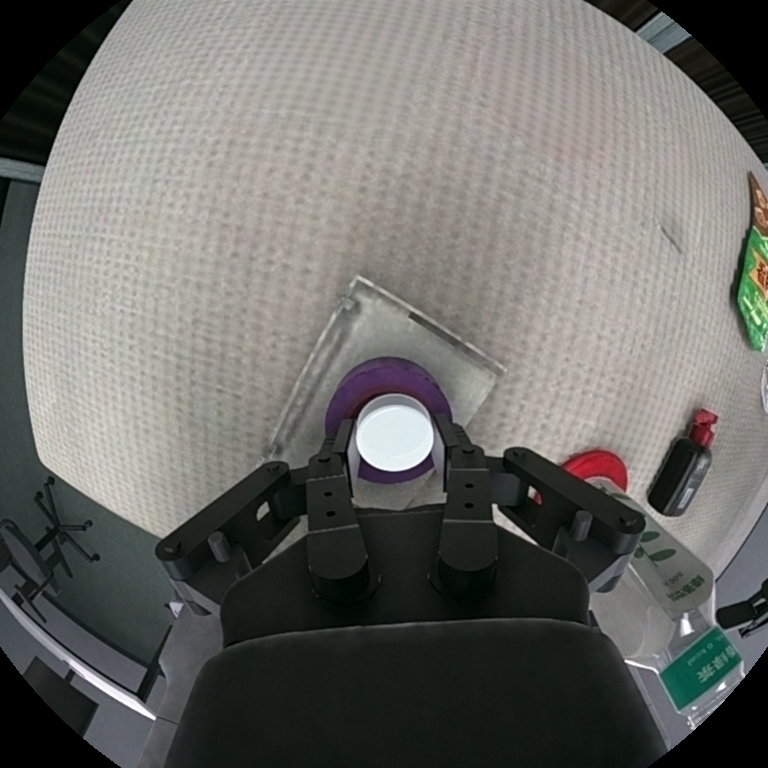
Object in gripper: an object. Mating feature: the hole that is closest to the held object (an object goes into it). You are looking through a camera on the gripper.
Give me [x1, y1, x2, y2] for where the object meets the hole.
[310, 350, 460, 500]
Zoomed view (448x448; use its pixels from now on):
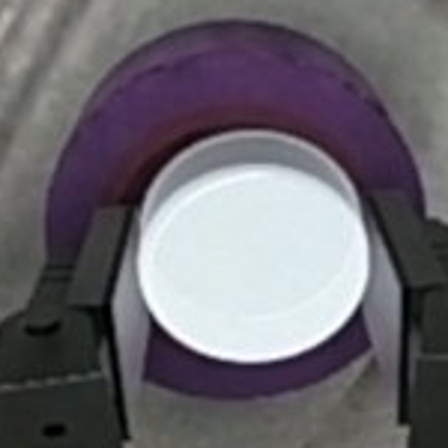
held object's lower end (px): (251, 231)
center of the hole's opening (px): (236, 241)
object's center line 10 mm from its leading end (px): (253, 262)
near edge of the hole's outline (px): (228, 123)
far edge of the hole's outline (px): (243, 346)
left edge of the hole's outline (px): (114, 248)
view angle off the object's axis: 30°
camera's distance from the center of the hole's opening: 16.8 cm
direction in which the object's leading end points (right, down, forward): [-0.01, -0.38, 0.92]
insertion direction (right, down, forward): [0.00, -0.28, 0.96]
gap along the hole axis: 4 mm
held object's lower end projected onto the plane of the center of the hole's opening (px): (250, 221)

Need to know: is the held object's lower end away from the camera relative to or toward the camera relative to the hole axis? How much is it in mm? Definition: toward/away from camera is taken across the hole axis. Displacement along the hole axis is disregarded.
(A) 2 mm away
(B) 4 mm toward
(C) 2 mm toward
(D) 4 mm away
B

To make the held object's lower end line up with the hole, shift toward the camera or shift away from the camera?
away

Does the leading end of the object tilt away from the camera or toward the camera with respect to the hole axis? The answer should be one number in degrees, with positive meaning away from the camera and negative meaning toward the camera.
-6

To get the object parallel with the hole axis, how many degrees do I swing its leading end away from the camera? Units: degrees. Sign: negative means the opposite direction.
+6
